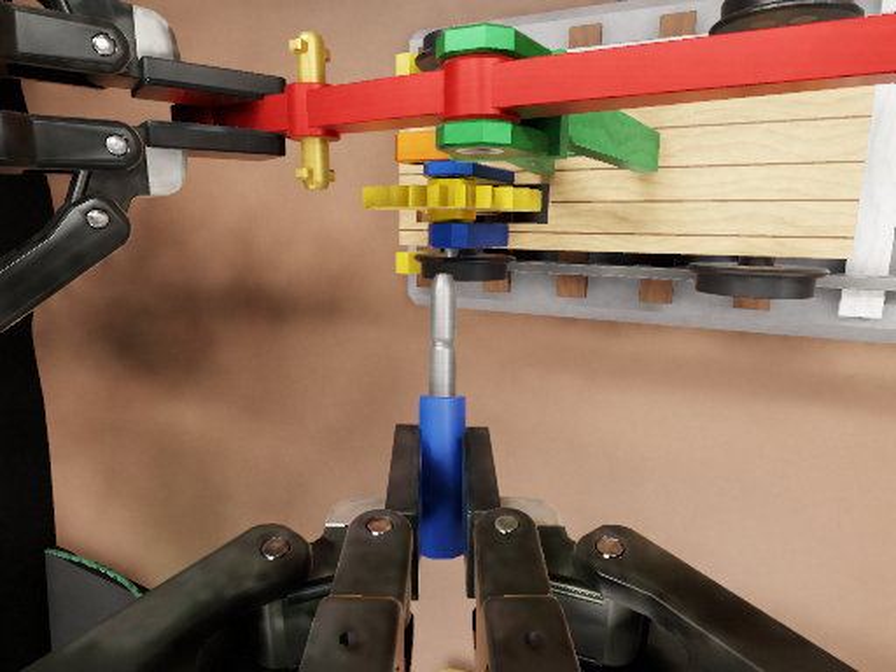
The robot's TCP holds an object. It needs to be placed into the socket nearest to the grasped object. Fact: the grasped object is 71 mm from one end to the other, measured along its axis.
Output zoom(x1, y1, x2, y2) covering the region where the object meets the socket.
zoom(280, 50, 640, 410)
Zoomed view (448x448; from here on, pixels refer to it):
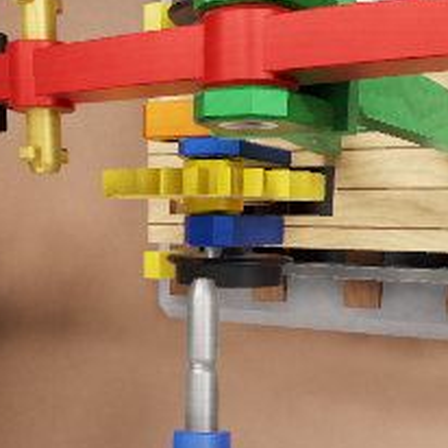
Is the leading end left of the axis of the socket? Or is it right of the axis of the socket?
left
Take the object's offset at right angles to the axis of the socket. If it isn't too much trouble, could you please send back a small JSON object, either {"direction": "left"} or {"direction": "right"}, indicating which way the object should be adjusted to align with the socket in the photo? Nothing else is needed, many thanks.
{"direction": "right"}
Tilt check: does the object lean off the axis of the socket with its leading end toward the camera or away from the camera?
away
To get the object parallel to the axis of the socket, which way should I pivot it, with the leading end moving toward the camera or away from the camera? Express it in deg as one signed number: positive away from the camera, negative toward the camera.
-12
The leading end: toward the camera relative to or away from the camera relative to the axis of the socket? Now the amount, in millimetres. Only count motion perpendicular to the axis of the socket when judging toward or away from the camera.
Unclear from this view: probably between 7.0 mm toward and 8.0 mm away. I'd look again from closer, or from another side.
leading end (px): [203, 280]
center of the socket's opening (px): [248, 124]
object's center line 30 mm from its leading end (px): [202, 424]
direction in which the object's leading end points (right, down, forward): [0.01, -1.00, 0.02]
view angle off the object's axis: 83°
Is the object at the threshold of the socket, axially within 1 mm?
no
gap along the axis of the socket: 31.1 mm
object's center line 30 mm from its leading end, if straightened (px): [202, 419]
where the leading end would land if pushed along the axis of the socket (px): [204, 124]
